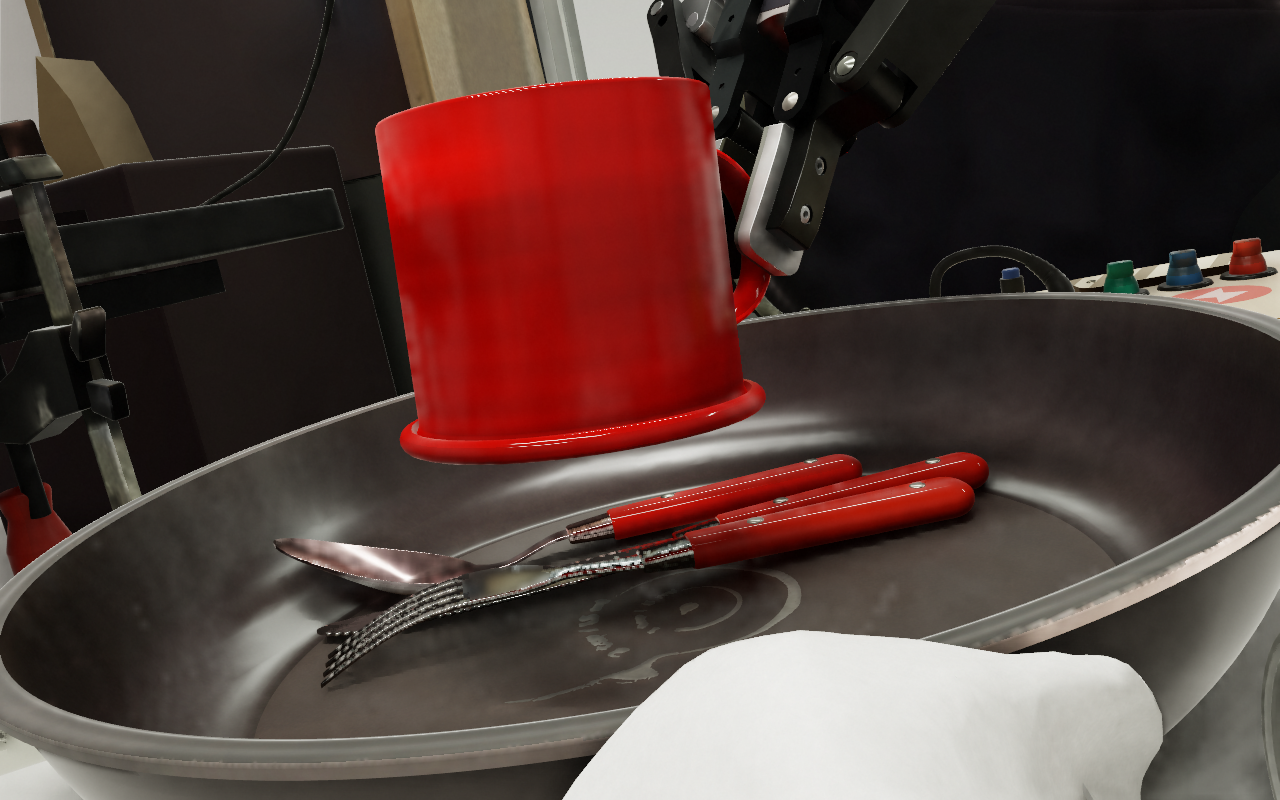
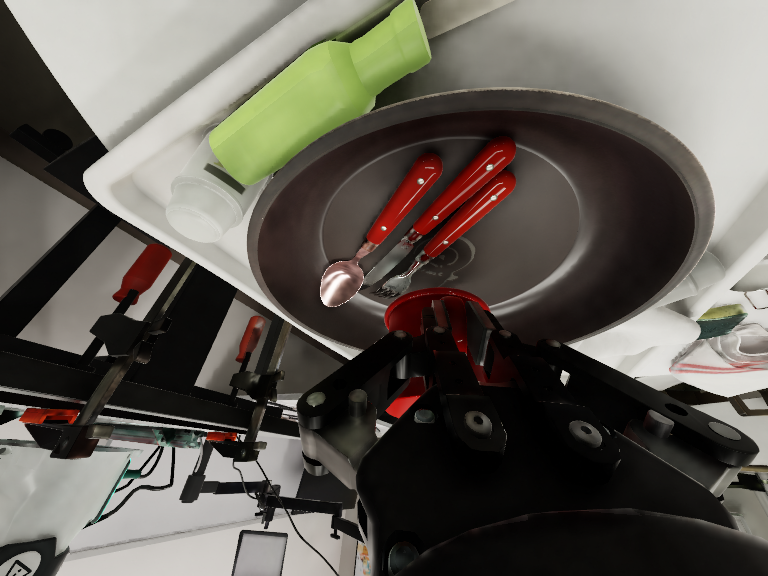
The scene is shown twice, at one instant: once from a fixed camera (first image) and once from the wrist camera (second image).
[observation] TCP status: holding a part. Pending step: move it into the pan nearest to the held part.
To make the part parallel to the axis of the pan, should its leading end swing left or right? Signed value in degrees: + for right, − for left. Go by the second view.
1

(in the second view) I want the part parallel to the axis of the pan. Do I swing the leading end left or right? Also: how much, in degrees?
Right, 1°

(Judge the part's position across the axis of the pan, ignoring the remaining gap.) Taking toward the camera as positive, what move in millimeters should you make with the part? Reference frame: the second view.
13.3 mm

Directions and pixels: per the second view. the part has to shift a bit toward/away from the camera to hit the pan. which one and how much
toward, 13.3 mm

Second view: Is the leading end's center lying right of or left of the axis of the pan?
Left

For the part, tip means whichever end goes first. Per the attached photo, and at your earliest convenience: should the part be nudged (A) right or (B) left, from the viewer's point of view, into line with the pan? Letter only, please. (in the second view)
A

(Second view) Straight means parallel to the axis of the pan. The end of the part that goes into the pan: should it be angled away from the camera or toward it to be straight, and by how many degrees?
Toward the camera, 5°

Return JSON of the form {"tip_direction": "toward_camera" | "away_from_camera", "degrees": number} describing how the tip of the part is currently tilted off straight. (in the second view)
{"tip_direction": "away_from_camera", "degrees": 5}
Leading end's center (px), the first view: (586, 426)
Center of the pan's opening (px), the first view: (638, 431)
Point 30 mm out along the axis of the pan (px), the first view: (615, 319)
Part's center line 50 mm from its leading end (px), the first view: (559, 228)
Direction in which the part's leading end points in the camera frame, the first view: [0.13, 0.98, 0.15]
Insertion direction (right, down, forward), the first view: [0.19, 0.96, 0.20]
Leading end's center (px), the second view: (435, 317)
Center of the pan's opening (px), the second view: (441, 304)
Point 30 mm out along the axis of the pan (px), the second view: (442, 337)
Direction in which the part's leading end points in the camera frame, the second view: [0.08, -0.78, 0.61]
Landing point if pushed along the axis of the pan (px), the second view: (435, 312)
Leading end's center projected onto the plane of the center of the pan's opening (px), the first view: (590, 446)
